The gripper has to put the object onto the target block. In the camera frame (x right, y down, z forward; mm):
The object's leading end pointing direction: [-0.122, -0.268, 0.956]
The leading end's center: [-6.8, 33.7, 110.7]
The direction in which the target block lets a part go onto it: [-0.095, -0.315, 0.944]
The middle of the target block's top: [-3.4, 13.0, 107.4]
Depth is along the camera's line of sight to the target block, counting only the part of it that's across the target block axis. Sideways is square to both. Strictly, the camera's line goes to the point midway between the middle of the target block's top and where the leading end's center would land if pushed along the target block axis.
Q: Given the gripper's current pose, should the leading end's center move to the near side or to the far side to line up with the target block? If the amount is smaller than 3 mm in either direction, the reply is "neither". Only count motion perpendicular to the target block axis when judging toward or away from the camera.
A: near side

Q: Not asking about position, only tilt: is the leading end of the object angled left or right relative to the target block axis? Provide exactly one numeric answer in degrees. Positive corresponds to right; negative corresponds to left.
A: -2

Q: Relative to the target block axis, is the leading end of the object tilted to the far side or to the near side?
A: far side

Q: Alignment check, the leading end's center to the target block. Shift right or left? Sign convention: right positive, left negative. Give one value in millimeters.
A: 5.1
